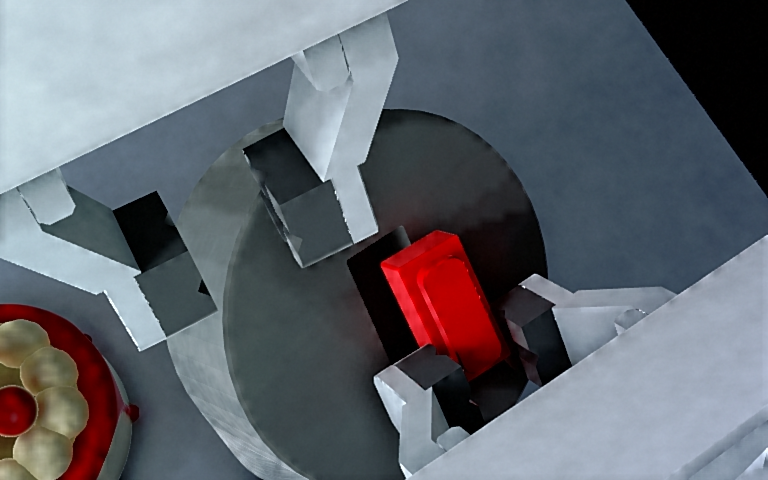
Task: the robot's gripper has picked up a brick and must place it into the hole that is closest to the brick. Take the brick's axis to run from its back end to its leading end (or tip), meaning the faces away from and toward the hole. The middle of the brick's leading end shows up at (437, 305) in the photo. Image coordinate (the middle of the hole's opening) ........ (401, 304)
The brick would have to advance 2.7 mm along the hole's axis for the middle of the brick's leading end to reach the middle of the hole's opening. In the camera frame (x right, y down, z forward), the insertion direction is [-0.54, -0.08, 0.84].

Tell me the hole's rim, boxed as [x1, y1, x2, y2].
[345, 224, 453, 383]

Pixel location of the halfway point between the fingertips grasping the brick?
(460, 347)

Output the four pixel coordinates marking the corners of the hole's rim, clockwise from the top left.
(345, 261), (402, 224), (453, 344), (399, 383)

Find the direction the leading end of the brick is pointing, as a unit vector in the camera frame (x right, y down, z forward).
[-0.38, -0.10, 0.92]

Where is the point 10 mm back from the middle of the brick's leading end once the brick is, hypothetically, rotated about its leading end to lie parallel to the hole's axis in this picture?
(463, 311)

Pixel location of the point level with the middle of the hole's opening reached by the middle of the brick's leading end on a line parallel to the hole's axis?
(430, 304)

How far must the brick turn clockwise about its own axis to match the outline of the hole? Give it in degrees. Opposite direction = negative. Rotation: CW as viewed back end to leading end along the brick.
1

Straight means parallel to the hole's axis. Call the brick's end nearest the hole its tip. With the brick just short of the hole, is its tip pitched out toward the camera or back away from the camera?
Back away from the camera

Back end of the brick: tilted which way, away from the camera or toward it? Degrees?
Toward the camera, 10°

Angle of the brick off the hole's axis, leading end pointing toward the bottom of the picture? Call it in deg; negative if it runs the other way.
-4

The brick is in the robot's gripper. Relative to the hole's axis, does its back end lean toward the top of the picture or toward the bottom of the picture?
down

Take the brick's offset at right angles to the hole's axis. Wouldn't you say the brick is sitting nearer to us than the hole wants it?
No

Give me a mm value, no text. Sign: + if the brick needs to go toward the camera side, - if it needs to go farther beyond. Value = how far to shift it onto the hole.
7.9

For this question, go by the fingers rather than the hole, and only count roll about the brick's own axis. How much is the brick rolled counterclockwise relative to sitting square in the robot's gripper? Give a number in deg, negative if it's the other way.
-1
